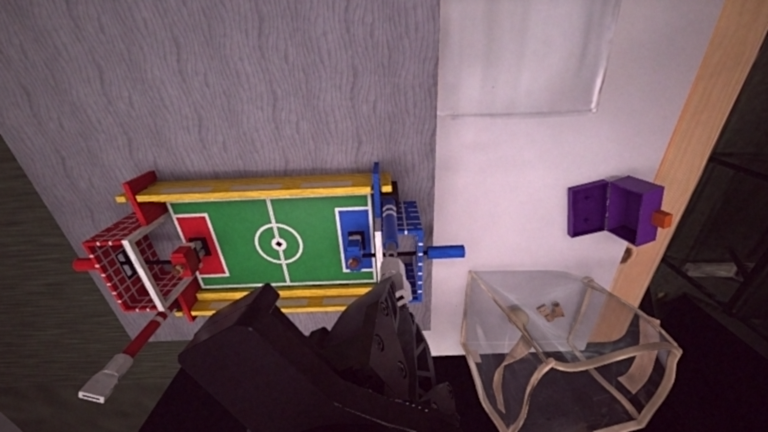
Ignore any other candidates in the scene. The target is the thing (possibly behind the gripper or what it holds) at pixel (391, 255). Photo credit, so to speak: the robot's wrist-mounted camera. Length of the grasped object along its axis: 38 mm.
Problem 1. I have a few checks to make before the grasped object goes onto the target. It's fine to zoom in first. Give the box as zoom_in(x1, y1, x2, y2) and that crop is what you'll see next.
zoom_in(340, 210, 440, 310)
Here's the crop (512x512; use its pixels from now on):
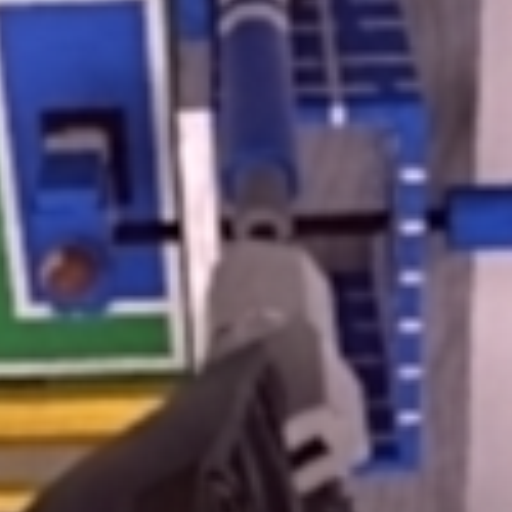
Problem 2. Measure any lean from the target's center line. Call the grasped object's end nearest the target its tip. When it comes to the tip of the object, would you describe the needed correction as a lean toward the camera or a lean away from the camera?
Toward
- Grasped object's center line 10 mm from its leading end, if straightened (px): (267, 342)
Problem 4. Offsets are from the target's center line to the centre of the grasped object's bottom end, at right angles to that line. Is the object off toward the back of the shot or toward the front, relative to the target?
Toward the front
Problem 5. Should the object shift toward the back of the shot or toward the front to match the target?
Toward the back
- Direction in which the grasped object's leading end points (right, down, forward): [0.00, -0.36, 0.93]
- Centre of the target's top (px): (262, 233)
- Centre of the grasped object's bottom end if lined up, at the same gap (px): (265, 307)
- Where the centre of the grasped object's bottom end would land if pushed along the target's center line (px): (262, 221)
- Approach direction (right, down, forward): [0.00, -0.46, 0.89]
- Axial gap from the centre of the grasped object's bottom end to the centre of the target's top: 17.3 mm
